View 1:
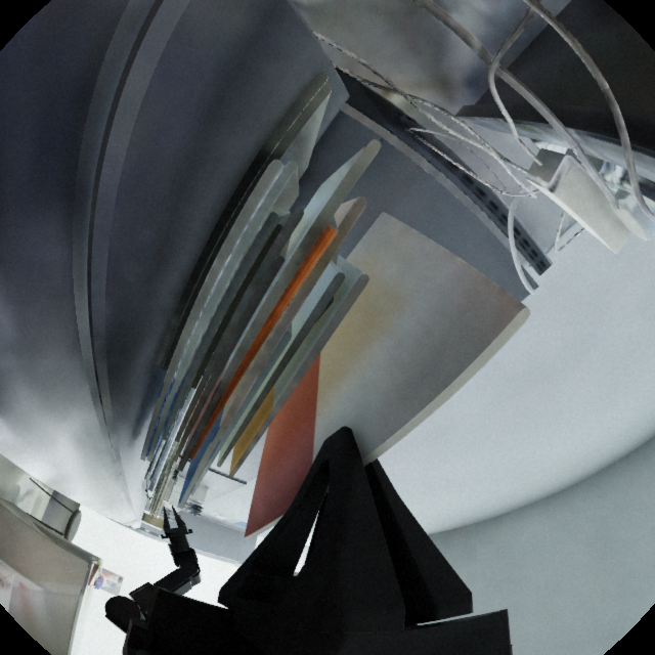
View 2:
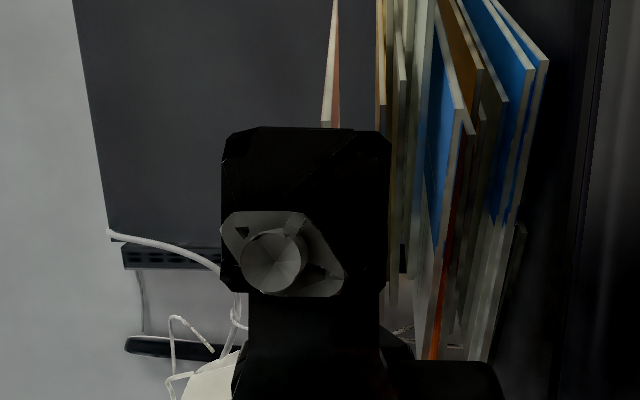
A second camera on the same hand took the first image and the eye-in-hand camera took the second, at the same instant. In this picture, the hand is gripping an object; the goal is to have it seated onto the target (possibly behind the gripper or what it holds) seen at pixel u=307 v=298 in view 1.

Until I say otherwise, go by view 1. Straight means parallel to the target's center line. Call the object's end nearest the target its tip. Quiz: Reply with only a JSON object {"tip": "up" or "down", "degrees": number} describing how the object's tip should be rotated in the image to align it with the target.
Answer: {"tip": "down", "degrees": 2.7}
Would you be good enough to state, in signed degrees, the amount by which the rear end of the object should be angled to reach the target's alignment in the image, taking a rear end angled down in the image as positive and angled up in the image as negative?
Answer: -2.7°
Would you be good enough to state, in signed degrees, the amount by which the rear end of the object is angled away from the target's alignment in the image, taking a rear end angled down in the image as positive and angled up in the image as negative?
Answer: +2.7°
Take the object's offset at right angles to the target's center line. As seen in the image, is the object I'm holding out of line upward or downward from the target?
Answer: downward
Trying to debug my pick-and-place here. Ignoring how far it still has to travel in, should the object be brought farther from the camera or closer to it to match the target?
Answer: Farther
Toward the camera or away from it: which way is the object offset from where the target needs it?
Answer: Toward
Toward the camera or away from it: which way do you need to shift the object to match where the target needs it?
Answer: Away
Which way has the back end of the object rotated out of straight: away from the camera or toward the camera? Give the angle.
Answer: Toward the camera, 2.3°
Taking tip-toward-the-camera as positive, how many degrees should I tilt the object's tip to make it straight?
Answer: 2.3 degrees
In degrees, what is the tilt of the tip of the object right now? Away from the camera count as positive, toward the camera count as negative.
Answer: +2.3°
